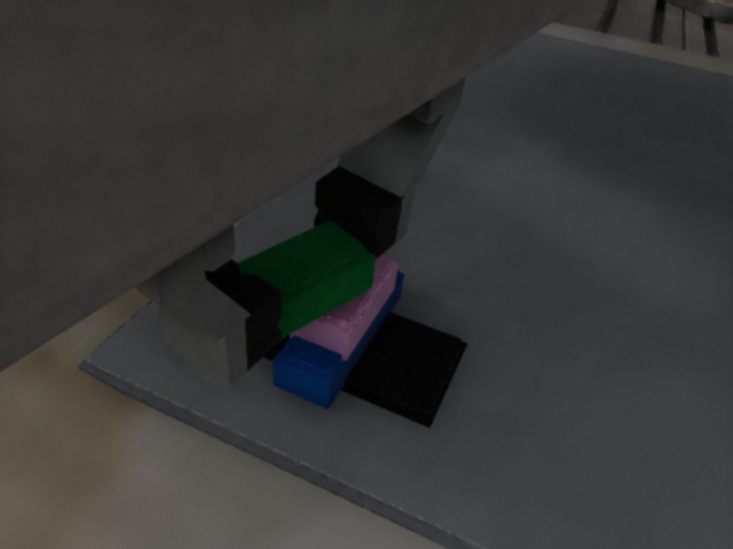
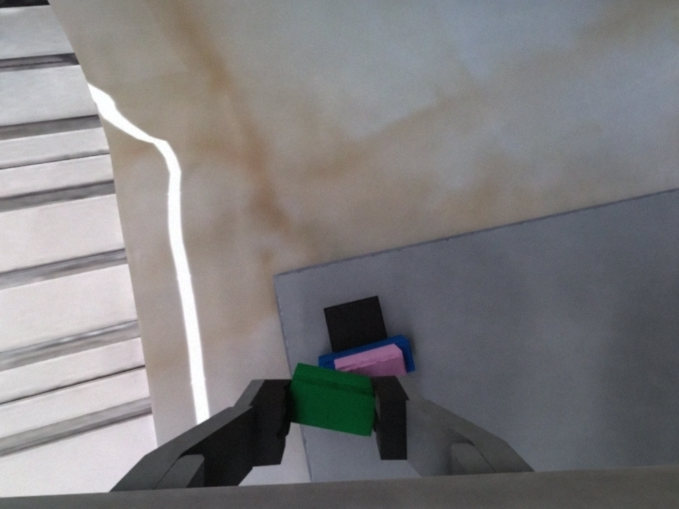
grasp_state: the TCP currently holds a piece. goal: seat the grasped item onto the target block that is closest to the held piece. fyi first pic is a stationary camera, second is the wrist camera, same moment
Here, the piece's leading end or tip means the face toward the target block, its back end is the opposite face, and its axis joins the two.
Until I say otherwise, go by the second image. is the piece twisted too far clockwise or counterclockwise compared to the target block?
clockwise

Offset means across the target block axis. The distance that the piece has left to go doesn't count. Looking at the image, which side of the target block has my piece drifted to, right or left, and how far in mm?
Left, 18.6 mm

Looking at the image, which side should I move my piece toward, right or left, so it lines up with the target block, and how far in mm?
Right, 18.6 mm

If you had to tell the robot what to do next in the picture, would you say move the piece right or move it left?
I'd say move it right.

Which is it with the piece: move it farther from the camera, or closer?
Move it farther from the camera, 6.2 mm.

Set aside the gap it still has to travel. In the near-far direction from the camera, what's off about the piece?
It's too near the camera.

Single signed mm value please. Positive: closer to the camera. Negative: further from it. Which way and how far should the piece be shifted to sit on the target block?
-6.2

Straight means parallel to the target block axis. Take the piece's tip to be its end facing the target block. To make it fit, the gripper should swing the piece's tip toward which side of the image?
Left

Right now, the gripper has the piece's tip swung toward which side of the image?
Right

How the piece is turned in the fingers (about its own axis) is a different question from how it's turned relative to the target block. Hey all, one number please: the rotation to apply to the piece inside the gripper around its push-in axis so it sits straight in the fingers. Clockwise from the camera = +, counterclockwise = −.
-12.2°

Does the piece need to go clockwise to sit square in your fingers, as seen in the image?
No

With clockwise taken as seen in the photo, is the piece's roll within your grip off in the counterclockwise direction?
No
